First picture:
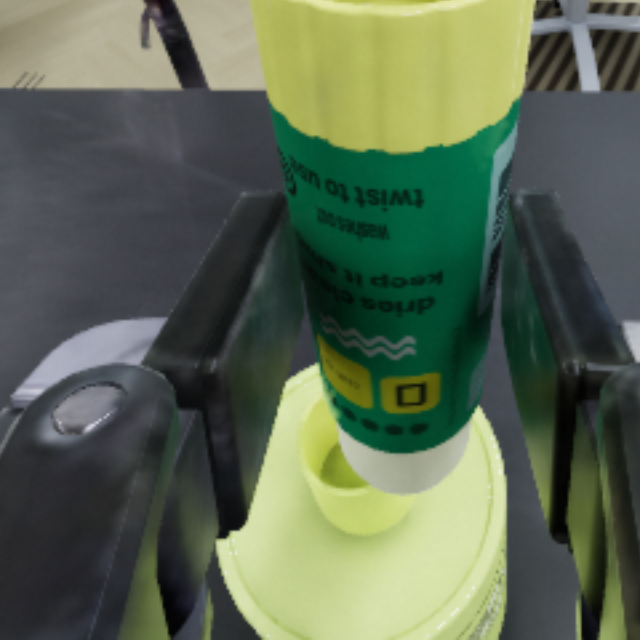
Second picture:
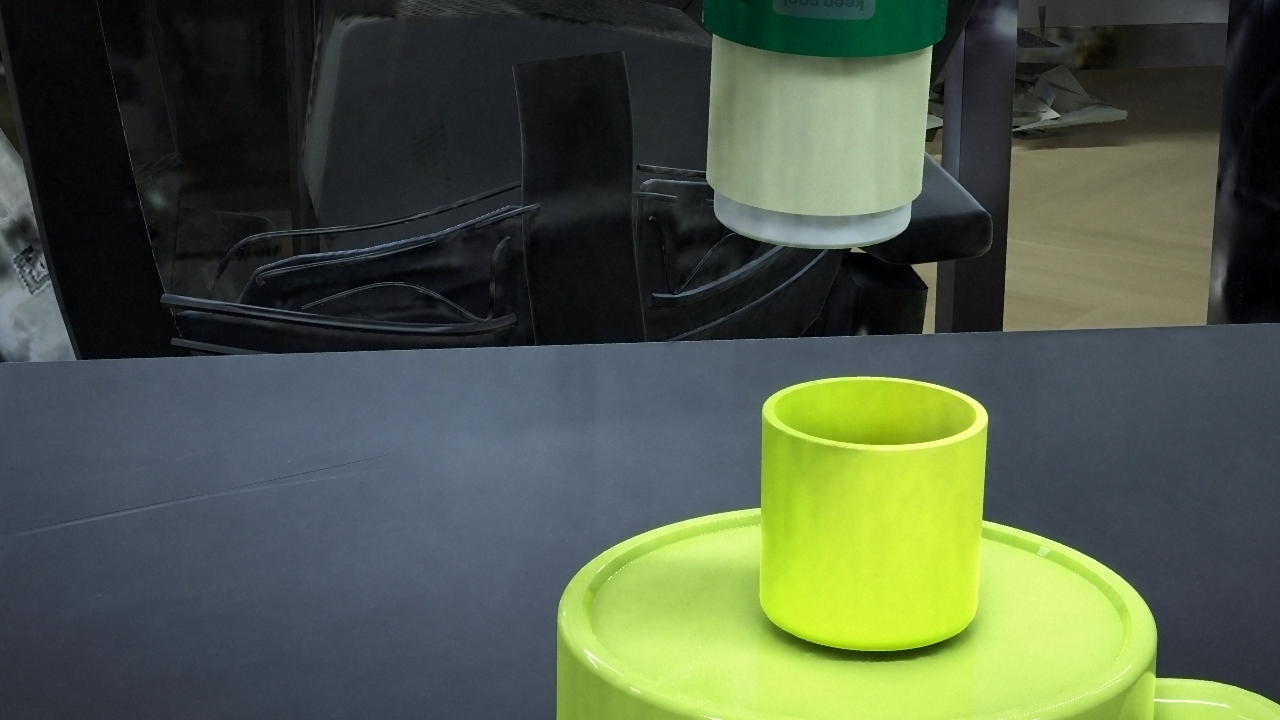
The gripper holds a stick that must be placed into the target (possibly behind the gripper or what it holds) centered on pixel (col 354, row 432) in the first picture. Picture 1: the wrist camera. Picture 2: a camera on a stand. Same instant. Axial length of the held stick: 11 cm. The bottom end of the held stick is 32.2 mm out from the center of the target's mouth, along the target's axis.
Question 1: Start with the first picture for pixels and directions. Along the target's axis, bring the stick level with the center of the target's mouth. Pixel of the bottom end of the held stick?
(416, 492)
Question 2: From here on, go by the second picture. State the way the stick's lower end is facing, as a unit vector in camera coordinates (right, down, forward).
[-0.03, 0.93, 0.37]
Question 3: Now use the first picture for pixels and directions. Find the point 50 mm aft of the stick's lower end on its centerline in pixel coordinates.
(401, 290)
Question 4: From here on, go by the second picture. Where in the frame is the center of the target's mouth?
(874, 411)
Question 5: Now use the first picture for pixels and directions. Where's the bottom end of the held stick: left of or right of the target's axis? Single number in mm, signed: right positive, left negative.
+11.1
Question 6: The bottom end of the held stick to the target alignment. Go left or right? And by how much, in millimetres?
Left, 11.1 mm
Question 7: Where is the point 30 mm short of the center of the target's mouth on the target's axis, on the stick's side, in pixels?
(335, 374)
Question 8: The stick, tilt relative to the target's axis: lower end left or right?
Left
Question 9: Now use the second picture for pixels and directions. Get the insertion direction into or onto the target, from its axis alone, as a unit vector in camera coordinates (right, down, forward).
[-0.01, 0.95, 0.30]
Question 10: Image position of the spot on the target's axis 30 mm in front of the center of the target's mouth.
(882, 198)
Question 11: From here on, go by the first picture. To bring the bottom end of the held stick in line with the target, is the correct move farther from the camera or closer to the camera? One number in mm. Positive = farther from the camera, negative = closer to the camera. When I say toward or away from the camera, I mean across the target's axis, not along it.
+19.1
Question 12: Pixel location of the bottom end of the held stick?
(404, 433)
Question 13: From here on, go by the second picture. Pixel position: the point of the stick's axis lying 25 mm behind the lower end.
(823, 25)
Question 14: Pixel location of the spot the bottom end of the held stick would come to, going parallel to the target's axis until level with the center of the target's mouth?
(805, 458)
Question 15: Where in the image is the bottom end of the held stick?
(811, 218)
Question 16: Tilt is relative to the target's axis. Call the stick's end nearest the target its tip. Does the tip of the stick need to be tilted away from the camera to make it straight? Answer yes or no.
no
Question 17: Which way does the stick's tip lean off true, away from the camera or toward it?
Away
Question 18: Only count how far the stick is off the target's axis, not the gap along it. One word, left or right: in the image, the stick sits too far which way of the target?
left
